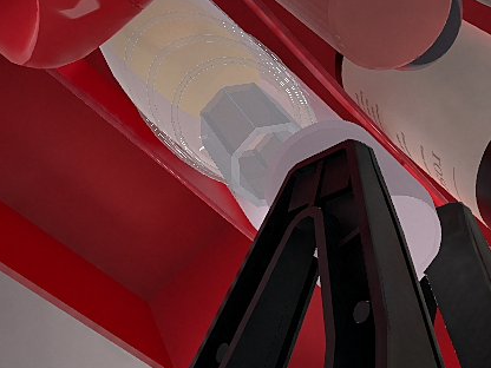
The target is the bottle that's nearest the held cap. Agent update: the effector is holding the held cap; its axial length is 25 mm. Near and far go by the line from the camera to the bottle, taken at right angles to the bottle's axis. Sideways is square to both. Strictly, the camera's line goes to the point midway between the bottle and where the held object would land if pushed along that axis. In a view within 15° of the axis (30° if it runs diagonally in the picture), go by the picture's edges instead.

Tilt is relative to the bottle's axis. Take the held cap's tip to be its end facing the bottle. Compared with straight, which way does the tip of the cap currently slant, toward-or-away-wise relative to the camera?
Toward the camera
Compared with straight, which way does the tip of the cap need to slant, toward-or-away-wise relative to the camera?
Away from the camera
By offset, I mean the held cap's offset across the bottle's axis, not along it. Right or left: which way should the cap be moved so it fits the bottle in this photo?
left
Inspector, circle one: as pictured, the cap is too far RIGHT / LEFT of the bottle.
Right
